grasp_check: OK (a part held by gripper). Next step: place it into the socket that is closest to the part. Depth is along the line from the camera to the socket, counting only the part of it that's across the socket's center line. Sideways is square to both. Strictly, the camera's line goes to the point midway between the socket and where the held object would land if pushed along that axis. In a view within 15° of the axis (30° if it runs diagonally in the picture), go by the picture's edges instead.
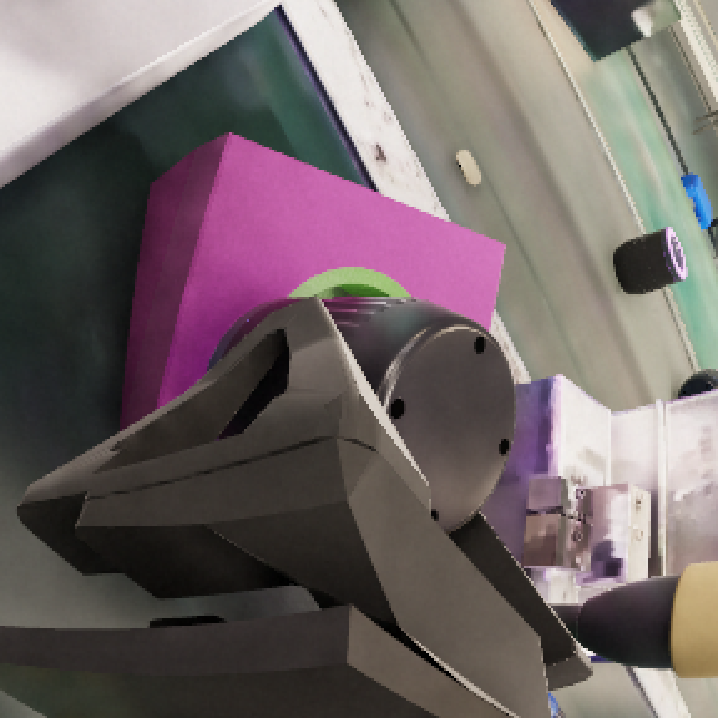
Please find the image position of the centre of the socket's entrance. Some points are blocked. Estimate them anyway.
[351, 371]
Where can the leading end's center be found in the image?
[285, 392]
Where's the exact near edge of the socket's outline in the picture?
[276, 342]
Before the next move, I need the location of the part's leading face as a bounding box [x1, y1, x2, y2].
[200, 298, 357, 484]
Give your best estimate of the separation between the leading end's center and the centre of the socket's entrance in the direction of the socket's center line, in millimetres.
9 mm
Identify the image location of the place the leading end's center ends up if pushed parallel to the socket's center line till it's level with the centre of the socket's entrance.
[272, 386]
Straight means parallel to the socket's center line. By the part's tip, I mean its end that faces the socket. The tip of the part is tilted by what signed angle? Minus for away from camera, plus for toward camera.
+7°
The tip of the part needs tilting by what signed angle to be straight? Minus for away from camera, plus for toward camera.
-7°
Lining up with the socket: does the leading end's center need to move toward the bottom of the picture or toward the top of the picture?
Up
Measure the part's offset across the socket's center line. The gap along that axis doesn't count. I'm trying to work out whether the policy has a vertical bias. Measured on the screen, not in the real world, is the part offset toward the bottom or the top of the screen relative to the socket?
Bottom
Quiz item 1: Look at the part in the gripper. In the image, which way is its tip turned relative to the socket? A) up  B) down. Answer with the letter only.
B
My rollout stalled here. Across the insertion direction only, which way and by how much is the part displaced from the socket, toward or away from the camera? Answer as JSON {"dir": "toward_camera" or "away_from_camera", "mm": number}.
{"dir": "toward_camera", "mm": 26}
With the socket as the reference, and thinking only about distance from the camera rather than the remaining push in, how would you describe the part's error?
Closer to the camera than the target
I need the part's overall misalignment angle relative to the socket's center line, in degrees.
9°
